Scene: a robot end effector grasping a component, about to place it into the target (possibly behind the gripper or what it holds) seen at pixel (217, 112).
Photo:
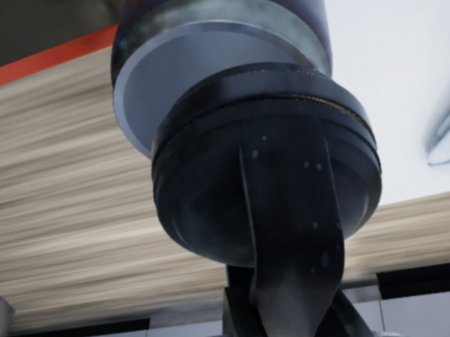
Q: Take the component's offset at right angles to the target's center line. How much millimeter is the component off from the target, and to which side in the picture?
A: 14.7 mm to the right

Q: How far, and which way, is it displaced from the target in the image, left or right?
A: 14.7 mm right

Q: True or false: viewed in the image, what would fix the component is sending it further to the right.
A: False

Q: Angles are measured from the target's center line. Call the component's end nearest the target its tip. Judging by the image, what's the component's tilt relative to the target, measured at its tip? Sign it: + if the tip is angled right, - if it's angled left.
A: -6.1°

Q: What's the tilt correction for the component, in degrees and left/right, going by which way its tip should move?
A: 6.1° right

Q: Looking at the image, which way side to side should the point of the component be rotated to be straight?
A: Right

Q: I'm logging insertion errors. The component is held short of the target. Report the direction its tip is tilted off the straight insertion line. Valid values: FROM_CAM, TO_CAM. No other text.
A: TO_CAM

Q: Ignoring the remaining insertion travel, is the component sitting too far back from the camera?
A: Yes.
